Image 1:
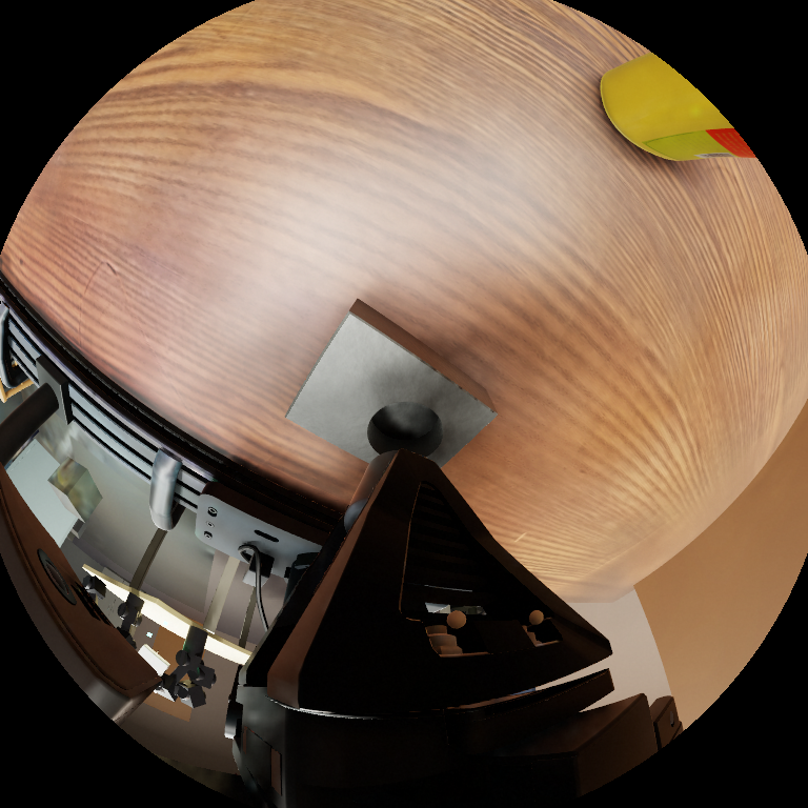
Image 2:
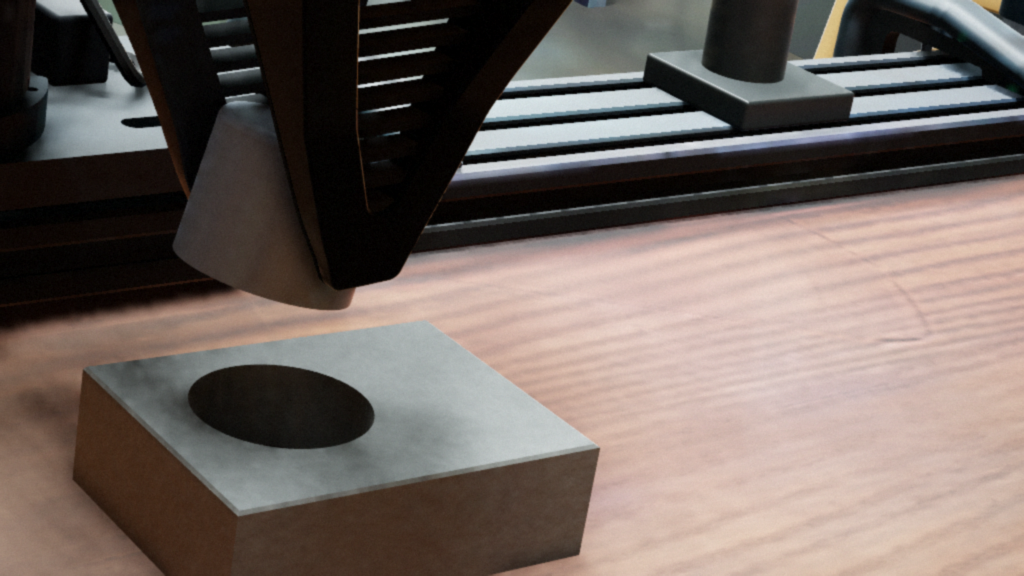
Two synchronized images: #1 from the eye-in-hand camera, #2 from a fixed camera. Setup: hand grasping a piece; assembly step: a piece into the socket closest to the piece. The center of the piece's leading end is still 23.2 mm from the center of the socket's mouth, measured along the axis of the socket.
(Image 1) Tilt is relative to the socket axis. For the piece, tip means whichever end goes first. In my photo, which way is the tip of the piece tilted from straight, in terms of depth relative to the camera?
Away from the camera
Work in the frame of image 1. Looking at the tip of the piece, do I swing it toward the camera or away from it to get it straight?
Toward
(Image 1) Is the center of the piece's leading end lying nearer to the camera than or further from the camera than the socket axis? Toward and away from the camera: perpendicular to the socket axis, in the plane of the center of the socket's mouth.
further
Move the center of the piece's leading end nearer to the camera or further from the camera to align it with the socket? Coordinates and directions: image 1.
nearer
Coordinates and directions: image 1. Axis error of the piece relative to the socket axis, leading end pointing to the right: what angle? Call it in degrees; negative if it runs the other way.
12
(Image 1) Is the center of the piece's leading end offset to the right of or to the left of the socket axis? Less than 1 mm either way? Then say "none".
none
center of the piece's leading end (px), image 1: (405,485)
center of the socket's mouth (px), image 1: (405,434)
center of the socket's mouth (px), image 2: (281,405)
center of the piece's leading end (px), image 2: (262,273)
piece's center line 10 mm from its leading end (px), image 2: (280,219)
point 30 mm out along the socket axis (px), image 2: (302,247)
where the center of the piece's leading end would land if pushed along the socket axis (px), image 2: (247,394)
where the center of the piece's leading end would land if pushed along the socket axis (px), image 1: (404,446)
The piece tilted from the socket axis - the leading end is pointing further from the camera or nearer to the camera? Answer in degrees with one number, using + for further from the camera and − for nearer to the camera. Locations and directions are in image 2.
-9
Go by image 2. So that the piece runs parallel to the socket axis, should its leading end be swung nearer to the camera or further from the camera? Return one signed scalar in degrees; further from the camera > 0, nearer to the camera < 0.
9
